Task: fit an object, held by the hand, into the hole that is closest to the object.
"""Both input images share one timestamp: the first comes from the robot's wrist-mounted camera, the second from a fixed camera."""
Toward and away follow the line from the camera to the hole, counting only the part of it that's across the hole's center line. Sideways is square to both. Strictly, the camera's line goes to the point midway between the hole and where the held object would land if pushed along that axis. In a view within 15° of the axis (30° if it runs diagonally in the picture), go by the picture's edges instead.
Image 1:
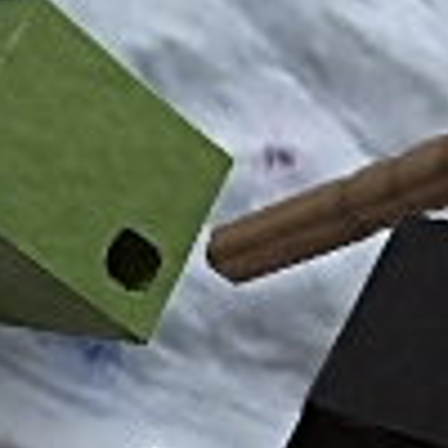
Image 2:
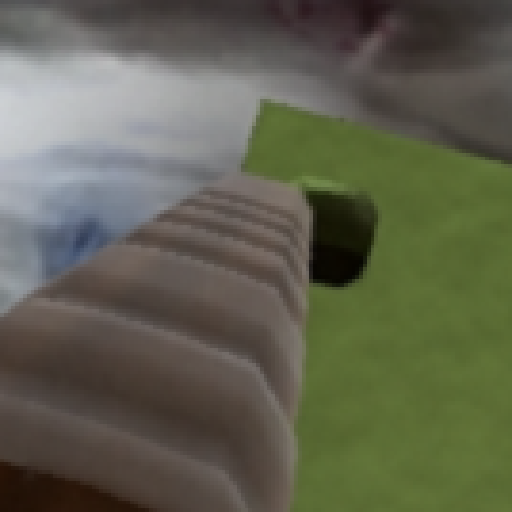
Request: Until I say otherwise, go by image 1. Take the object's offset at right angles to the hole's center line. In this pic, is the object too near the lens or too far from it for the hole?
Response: Too far
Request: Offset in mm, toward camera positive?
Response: -4.8 mm
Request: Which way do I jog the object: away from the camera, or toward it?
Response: toward
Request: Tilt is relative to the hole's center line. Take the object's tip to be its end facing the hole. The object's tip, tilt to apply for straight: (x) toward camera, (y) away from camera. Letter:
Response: y
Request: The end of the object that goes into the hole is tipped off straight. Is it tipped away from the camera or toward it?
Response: toward
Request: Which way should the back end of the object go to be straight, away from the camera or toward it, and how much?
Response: Toward the camera, 3 degrees.
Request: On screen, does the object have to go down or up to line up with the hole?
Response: Down
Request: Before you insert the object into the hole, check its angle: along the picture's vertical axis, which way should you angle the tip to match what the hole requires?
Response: Up
